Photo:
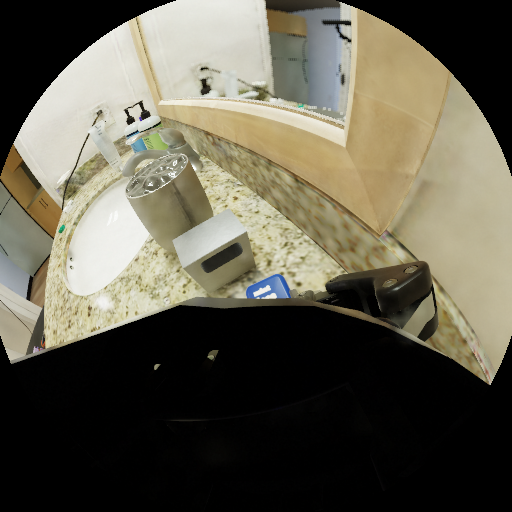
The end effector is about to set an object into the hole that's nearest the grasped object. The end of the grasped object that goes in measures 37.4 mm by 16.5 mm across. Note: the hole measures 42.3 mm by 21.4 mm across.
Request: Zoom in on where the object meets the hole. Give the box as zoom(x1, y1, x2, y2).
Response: zoom(160, 180, 310, 330)
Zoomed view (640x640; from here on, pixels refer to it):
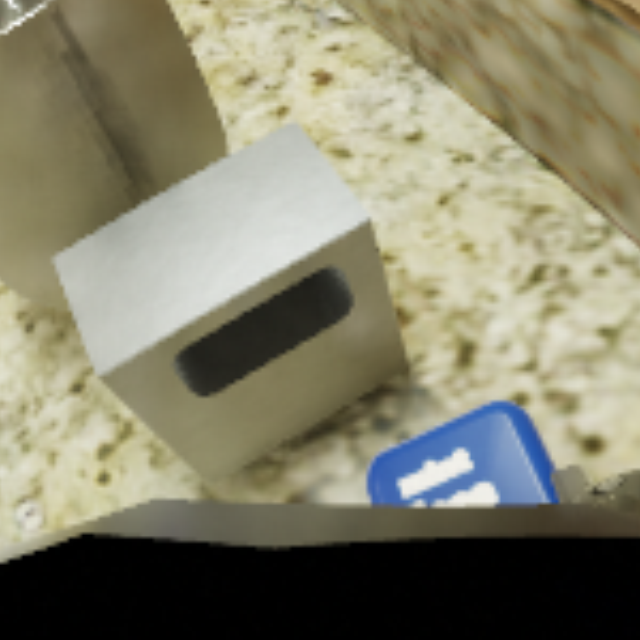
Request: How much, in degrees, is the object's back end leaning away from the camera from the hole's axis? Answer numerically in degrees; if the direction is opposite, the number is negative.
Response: -3.3
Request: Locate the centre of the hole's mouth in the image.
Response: x=266, y=333
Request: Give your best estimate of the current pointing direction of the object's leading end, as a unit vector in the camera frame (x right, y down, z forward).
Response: [-0.29, -0.78, 0.55]
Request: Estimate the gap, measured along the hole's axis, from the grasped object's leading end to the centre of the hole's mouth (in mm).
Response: 38
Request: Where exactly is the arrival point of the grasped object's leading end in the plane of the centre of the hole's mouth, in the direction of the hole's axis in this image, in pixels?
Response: x=354, y=306
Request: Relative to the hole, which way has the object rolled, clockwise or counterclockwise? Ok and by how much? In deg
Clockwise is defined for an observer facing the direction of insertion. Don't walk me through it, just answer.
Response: 12.9° counterclockwise
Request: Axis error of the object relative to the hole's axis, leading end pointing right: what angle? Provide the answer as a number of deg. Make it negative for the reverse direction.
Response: 13.6
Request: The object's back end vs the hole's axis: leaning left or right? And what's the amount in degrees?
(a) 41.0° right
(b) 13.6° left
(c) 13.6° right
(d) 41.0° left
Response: b
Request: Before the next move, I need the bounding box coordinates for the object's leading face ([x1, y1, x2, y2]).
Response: [370, 393, 515, 470]
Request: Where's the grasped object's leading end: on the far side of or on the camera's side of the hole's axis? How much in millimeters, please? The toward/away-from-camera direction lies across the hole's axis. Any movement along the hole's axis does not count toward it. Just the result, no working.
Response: 10 mm to the far side
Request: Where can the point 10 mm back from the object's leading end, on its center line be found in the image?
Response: x=459, y=476
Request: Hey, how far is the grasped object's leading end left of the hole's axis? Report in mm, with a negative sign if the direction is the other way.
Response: -20
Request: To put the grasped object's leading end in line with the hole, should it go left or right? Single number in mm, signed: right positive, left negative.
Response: -20
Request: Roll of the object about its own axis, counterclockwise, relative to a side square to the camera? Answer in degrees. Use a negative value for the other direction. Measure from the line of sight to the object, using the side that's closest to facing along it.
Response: 10.1
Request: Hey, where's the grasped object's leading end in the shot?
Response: x=443, y=433
